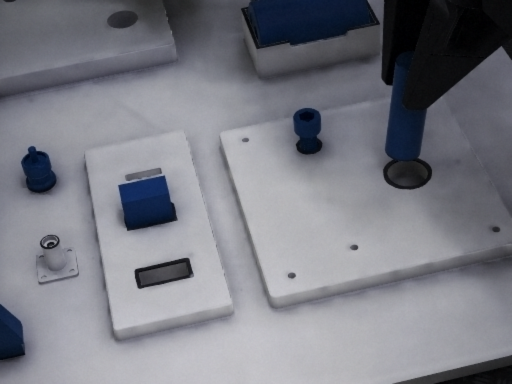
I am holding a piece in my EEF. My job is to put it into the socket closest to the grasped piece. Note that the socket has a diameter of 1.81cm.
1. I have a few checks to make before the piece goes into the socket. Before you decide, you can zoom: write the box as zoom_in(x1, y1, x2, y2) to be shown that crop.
zoom_in(350, 90, 460, 200)
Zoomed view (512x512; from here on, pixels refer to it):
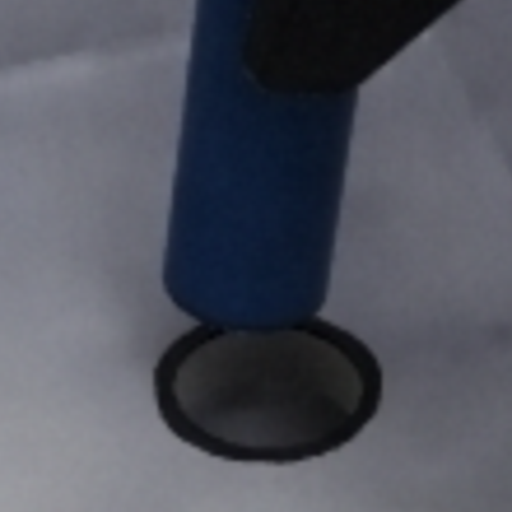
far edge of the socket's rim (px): [268, 321]
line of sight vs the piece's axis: 51.8 deg
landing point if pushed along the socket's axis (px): [243, 362]
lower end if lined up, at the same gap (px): [269, 306]
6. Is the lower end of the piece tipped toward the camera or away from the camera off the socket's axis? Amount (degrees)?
toward, 3.4 deg
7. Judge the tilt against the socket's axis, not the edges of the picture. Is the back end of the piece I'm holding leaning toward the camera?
No.
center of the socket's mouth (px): [267, 384]
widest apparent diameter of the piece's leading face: 167 px
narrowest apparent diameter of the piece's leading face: 102 px
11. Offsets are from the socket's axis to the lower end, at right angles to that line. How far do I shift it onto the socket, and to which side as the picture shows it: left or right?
2.4 mm to the right
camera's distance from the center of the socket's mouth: 49.3 cm
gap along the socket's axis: 10.2 mm
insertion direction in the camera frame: [0.08, 0.72, 0.69]
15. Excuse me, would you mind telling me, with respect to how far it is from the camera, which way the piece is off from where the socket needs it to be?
Too far from the camera
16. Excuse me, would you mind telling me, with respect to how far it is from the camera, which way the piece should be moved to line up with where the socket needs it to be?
Nearer the camera
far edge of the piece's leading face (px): [245, 233]
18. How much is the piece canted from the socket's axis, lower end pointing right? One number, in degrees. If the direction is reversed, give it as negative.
-5.3
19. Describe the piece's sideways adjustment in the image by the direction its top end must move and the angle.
Left, 5.3°
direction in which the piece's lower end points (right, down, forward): [-0.02, 0.75, 0.66]
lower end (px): [244, 284]
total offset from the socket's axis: 3.9 mm
